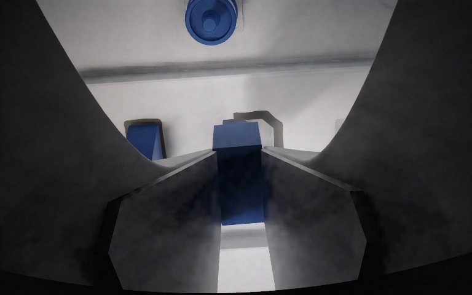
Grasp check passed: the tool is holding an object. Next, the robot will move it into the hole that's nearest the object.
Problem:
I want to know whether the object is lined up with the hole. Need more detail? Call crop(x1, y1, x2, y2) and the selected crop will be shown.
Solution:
crop(150, 50, 320, 220)
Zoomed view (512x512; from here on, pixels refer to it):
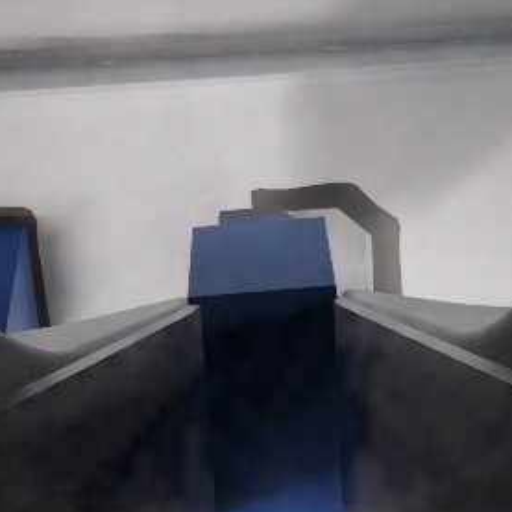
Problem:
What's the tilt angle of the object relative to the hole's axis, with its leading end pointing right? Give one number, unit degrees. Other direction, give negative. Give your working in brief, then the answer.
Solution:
Leading end at (267, 287)
20 mm back along its center line: (272, 376)
If it were straight, that would be at (270, 383)
The difference has a component of 2.2 px right
At about 11.77 px/mm, that's 2.2 / 11.77 = 0.2 mm
Its back end leans asin(0.2 / 20) = 1° that way, so its leading end points left
Answer: -1
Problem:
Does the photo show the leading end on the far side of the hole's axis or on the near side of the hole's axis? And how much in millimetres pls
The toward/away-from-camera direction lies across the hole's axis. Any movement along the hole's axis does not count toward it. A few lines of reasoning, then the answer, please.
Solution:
Leading end at (267, 287), hole at (328, 286)
Gap along the axis ≈ 16.5 mm
Pushed straight in, it lands at (265, 225)
Its miss has a component of 65.9 px to the near side
Scale that way ≈ 8.47 px/mm
Offset = 65.9 / 8.47 = 7.8 mm
Answer: Near side, 7.8 mm
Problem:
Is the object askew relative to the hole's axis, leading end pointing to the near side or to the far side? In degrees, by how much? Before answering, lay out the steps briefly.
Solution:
If it were straight, the object would be seen about 24° from end-on
It's seen about 22° from end-on
Its back end leans 24 - 22 = 2° to the near side, so its leading end points to the far side
Answer: Far side, 2°
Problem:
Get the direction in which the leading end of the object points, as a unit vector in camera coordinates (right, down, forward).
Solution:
[-0.01, -0.38, 0.93]
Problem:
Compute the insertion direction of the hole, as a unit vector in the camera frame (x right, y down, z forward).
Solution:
[-0.01, -0.41, 0.91]
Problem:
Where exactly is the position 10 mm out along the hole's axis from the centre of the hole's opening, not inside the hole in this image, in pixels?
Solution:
(333, 326)
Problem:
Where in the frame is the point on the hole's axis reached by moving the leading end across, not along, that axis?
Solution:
(336, 354)
